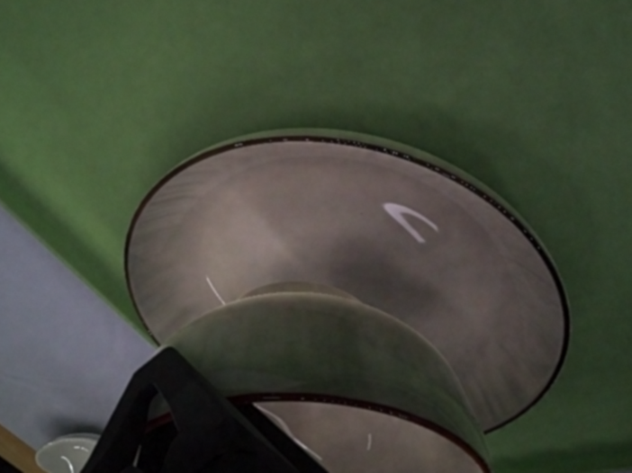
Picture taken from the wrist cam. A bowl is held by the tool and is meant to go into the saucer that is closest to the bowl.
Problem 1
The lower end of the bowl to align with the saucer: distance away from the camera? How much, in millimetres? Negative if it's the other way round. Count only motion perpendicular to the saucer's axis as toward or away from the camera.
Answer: 11
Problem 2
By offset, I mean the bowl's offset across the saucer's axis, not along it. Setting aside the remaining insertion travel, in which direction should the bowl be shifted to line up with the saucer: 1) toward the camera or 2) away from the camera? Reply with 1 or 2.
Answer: 2
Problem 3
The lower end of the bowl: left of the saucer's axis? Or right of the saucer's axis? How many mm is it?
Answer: Left, 11 mm
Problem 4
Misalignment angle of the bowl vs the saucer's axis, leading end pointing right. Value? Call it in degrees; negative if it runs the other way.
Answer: -11
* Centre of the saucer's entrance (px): (330, 325)
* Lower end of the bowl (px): (300, 331)
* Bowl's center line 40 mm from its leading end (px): (294, 427)
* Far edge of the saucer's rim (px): (297, 433)
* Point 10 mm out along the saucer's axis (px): (325, 344)
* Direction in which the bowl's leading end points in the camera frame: [0.06, -0.65, 0.76]
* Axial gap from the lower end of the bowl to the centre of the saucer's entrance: 16 mm
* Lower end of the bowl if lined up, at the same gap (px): (322, 356)
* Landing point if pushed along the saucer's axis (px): (309, 301)
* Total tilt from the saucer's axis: 11 deg
